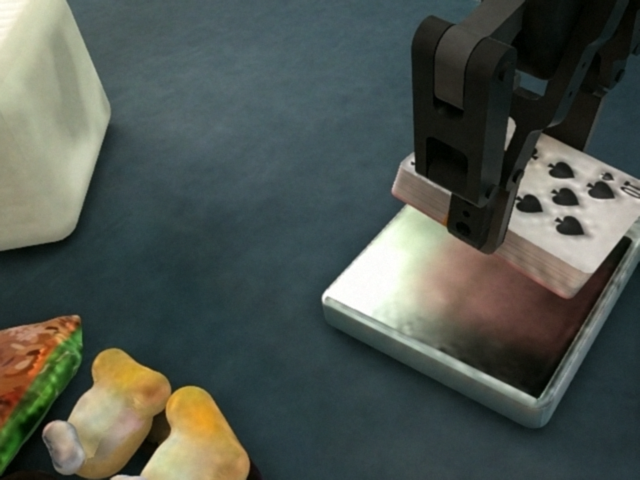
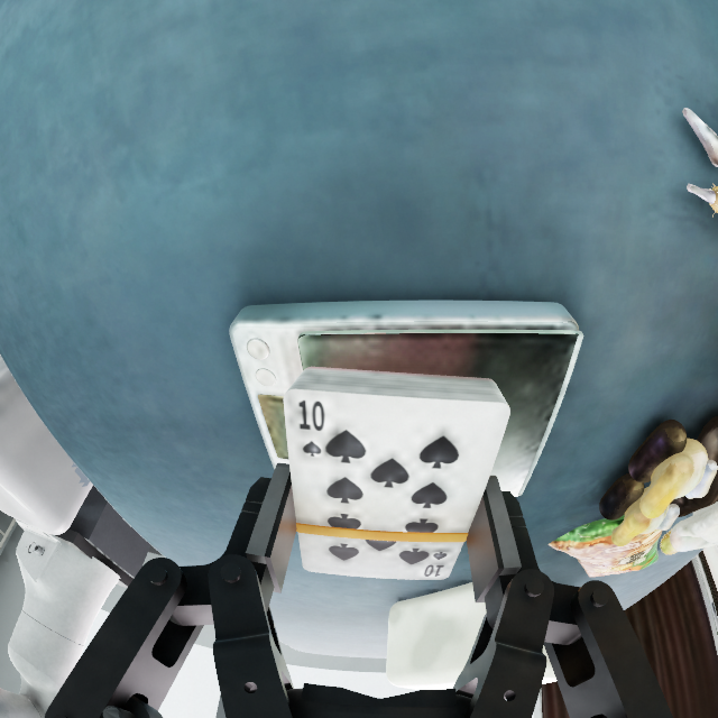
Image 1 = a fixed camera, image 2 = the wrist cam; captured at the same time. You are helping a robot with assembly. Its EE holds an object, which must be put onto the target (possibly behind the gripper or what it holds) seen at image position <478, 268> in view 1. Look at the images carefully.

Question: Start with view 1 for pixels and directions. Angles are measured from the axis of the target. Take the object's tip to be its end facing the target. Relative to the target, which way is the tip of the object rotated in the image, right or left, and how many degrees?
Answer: Left, 8 degrees

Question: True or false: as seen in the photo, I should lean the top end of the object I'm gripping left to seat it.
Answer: True

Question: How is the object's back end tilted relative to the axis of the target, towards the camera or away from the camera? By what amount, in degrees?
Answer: 4 degrees towards

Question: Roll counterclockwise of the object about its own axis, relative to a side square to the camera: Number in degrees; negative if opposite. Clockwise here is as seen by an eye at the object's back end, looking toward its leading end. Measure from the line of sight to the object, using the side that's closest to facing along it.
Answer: -20

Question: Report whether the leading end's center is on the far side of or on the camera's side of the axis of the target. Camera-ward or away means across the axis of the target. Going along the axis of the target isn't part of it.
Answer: far side

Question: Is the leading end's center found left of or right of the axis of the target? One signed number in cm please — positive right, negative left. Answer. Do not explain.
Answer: 1.18

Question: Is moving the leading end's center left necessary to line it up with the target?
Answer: yes

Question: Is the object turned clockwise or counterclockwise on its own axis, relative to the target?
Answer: clockwise
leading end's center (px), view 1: [510, 204]
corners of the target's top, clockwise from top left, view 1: [438, 173], [633, 238], [535, 404], [322, 297]
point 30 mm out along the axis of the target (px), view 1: [480, 216]
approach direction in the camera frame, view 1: [0.14, 0.72, 0.68]
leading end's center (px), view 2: [388, 480]
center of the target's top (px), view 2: [436, 437]
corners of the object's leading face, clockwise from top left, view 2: [298, 364], [500, 378], [446, 550], [311, 541]
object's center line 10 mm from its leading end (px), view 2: [388, 501]
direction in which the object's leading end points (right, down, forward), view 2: [0.08, -0.44, 0.89]
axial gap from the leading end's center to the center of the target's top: 2.39 cm
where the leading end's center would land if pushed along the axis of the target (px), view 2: [389, 430]
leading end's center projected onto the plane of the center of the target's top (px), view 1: [507, 245]

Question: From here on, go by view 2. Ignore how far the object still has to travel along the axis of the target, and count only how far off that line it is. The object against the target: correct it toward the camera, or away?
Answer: away

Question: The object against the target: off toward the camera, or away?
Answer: toward the camera
